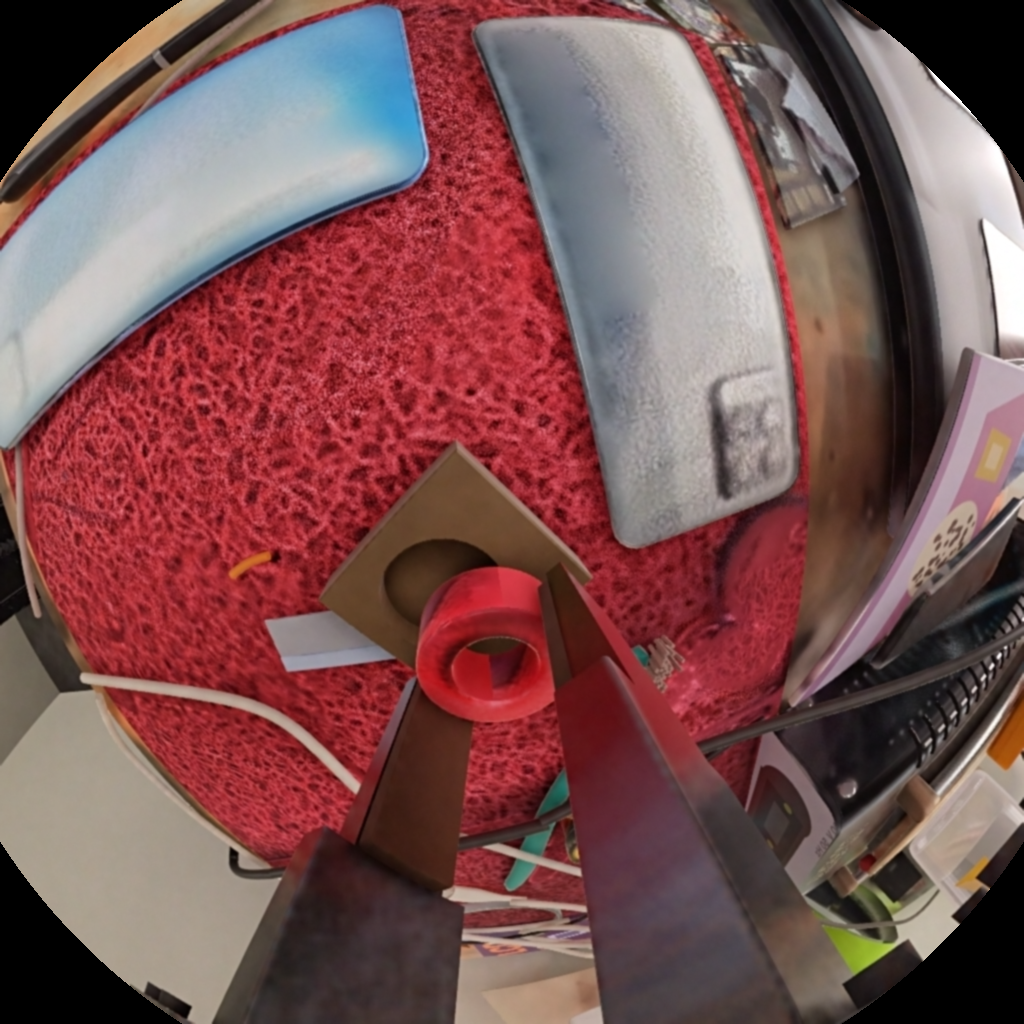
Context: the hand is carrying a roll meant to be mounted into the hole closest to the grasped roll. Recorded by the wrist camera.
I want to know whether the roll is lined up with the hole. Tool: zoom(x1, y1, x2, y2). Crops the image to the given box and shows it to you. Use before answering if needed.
zoom(300, 370, 690, 760)
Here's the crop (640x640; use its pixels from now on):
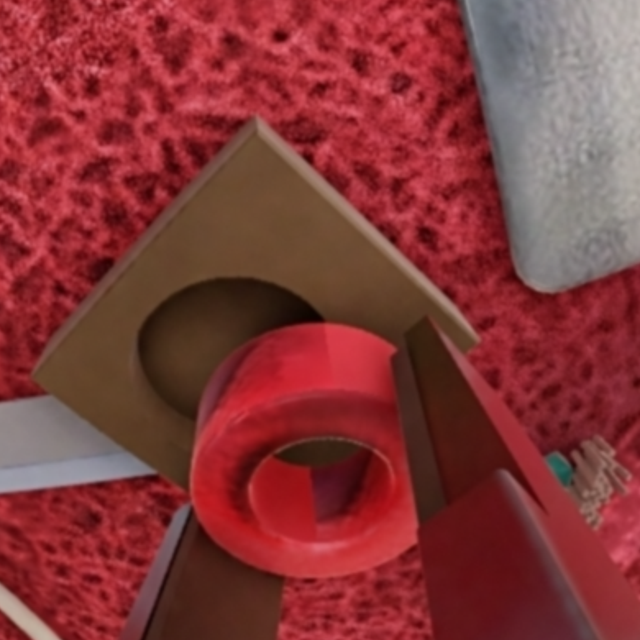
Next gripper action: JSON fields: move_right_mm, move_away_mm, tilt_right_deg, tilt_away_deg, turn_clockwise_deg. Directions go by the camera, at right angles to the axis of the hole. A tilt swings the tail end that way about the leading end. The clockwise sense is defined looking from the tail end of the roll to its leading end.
{"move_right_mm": -10.4, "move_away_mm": -1.4, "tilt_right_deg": 3, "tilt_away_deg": -4, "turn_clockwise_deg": 0}
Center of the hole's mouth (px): (235, 375)
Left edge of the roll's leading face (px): (199, 427)
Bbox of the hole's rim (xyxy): [129, 276, 340, 461]
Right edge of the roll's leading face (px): (427, 409)
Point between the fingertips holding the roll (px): (334, 467)
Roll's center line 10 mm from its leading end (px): (319, 468)
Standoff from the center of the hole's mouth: 12 mm
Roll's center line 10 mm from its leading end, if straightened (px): (323, 463)
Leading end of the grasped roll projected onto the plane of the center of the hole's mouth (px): (305, 377)
